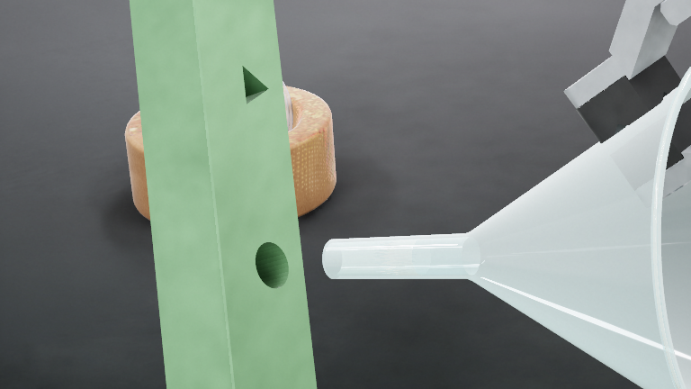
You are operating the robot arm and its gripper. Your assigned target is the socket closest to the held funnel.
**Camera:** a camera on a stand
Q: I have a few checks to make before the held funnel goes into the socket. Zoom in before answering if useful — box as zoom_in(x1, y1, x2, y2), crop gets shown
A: zoom_in(160, 129, 420, 389)
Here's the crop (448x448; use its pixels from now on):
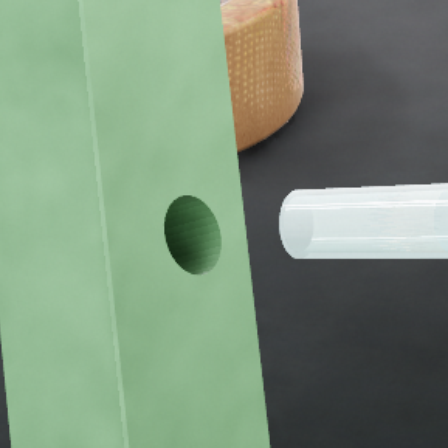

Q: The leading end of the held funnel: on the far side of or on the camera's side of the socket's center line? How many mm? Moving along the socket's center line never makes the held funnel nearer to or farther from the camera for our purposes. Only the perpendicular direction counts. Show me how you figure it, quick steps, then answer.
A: Leading end at x=298, y=224, socket at x=192, y=235
Gap along the axis ≈ 22.2 mm
Pushed straight in, it lands at x=191, y=253
Its miss has a component of 6.2 px towards the camera
Scale that way ≈ 4.46 px/mm
Offset = 6.2 / 4.46 = 1.4 mm
Answer: camera's side, 1.4 mm

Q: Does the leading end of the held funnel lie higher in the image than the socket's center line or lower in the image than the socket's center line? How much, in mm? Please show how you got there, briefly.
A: Leading end at x=298, y=224, socket at x=192, y=235
Gap along the axis ≈ 22.2 mm
Pushed straight in, it lands at x=191, y=253
Its miss has a component of 17.4 px down in the image
Scale that way ≈ 6.59 px/mm
Offset = 17.4 / 6.59 = 2.6 mm
Answer: lower, 2.6 mm

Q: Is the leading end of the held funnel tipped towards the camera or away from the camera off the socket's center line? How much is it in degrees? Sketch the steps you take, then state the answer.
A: If it were straight, the held funnel would be seen about 49° from end-on
It's seen about 56° from end-on
Its rear end leans 56 - 49 = 7° away from the camera, so its leading end points towards the camera
Answer: towards, 7°

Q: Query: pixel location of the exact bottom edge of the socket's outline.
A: x=203, y=274

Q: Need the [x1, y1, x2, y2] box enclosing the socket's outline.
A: [164, 195, 221, 275]

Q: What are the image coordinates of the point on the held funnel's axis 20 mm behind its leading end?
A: x=414, y=221

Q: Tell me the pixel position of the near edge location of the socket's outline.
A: x=166, y=242

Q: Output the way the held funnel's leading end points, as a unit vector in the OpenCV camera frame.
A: [-0.84, 0.04, 0.55]
